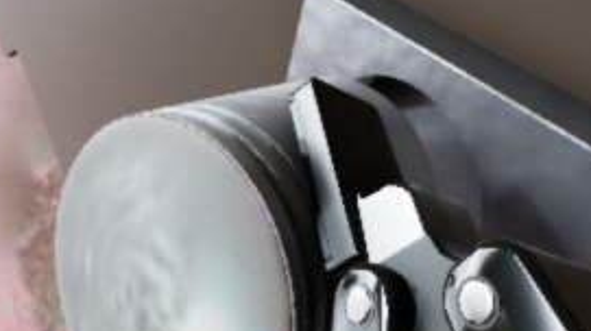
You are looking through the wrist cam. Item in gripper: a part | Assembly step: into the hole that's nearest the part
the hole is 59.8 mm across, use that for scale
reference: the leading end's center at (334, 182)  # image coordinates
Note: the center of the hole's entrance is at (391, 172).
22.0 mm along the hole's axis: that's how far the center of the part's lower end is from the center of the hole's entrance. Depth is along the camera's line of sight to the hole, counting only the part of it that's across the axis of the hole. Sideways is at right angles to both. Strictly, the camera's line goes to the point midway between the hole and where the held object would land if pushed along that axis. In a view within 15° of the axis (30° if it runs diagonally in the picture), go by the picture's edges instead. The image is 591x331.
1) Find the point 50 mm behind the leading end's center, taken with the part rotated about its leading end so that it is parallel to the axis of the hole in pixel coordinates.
(178, 258)

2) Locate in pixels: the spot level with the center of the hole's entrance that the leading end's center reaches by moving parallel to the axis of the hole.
(384, 157)

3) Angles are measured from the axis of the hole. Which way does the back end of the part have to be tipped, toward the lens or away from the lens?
Away from the lens

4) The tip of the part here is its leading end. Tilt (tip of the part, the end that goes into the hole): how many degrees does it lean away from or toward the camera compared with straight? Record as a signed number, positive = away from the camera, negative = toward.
18°

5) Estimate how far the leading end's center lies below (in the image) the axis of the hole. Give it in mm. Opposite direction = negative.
-4.7

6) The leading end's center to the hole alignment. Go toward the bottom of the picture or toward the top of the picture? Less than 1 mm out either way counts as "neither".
Down
